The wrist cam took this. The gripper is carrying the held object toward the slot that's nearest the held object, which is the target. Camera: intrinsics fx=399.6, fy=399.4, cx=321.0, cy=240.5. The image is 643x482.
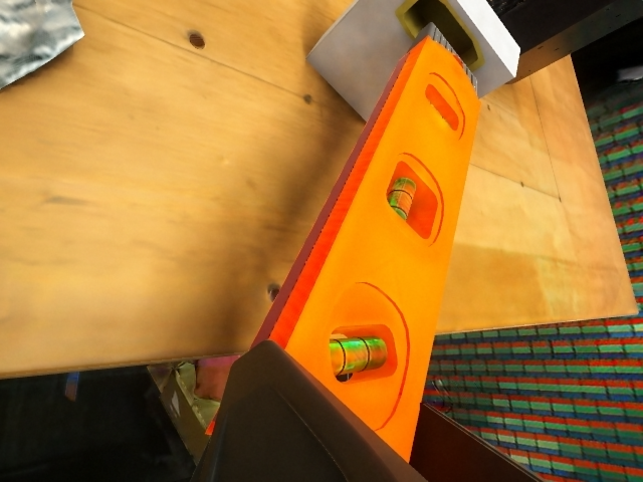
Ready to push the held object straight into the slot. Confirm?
No. Tilt the held object's back end 5° away from the camera, pivoting on its leading end. Move the held object 7.2 mm left and 5.1 mm toward the camera. Then slide it straight in.
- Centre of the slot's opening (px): [441, 37]
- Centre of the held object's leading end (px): [448, 56]
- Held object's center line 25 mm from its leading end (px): [440, 78]
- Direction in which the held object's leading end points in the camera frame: [0.35, -0.71, 0.61]
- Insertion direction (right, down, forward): [0.36, -0.76, 0.55]
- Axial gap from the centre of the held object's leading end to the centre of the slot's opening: 6.0 mm
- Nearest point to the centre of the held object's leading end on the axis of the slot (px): [438, 42]
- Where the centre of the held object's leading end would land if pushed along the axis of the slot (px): [450, 50]
